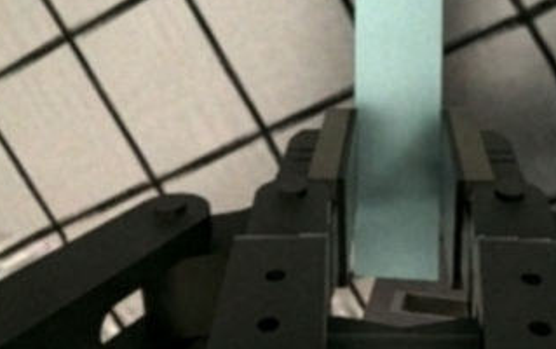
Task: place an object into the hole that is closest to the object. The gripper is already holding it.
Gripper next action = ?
Swing the object's rear end 12° toward the camera, pivoting on its leading end. Roll it 3° clockwise, as seen from its rear end. Shift the object 13 mm right. Then slide it straight in.
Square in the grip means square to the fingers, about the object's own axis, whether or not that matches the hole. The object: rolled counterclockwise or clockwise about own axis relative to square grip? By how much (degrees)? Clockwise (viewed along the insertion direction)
7° clockwise
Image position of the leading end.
(396, 275)
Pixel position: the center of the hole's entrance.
(452, 308)
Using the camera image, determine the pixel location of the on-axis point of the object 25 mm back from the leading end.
(397, 166)
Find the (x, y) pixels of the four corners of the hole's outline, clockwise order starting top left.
(404, 293), (503, 305), (502, 324), (399, 310)
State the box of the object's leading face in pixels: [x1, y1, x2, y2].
[353, 270, 439, 280]
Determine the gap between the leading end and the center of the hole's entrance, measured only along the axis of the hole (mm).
8
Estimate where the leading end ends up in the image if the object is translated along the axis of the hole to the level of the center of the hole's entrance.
(395, 305)
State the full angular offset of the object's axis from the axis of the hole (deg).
12
